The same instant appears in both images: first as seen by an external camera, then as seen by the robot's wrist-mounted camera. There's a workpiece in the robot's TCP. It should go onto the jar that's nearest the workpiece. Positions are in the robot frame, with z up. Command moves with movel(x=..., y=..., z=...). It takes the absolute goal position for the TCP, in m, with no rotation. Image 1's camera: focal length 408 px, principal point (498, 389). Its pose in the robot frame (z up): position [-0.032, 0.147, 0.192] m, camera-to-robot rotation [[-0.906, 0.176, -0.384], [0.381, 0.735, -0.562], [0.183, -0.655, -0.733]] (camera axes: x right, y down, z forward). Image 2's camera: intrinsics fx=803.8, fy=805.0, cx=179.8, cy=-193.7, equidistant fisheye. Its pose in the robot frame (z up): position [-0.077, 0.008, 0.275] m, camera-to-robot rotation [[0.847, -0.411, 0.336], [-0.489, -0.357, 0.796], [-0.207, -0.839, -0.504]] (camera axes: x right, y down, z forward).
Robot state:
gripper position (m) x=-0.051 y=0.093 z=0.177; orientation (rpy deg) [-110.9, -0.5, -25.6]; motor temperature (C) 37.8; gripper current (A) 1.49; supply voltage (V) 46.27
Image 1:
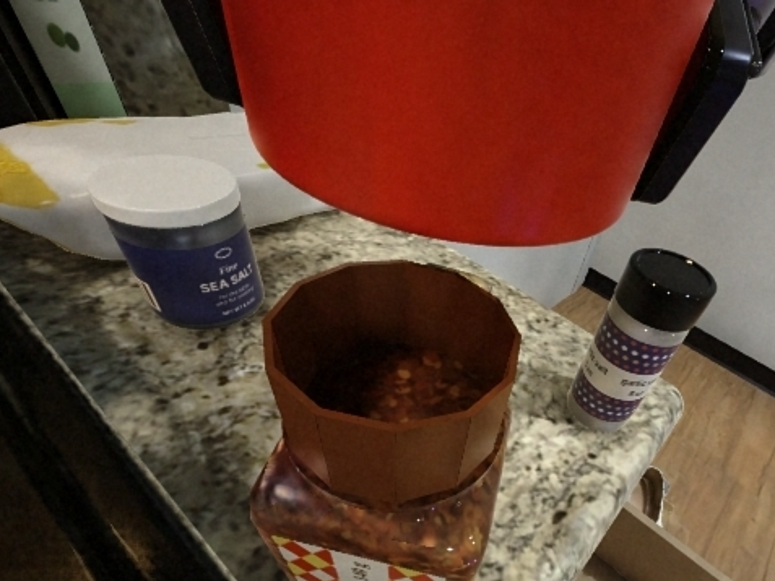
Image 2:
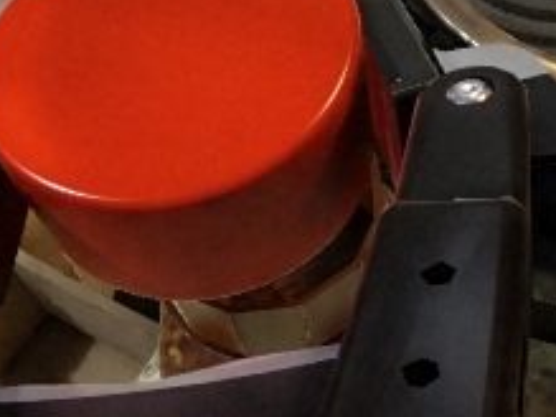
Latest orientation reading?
[-110.9, -0.5, -25.6]

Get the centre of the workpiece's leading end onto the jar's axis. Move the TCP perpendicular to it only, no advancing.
movel(x=-0.042, y=0.097, z=0.177)

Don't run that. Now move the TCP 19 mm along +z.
movel(x=-0.051, y=0.093, z=0.196)
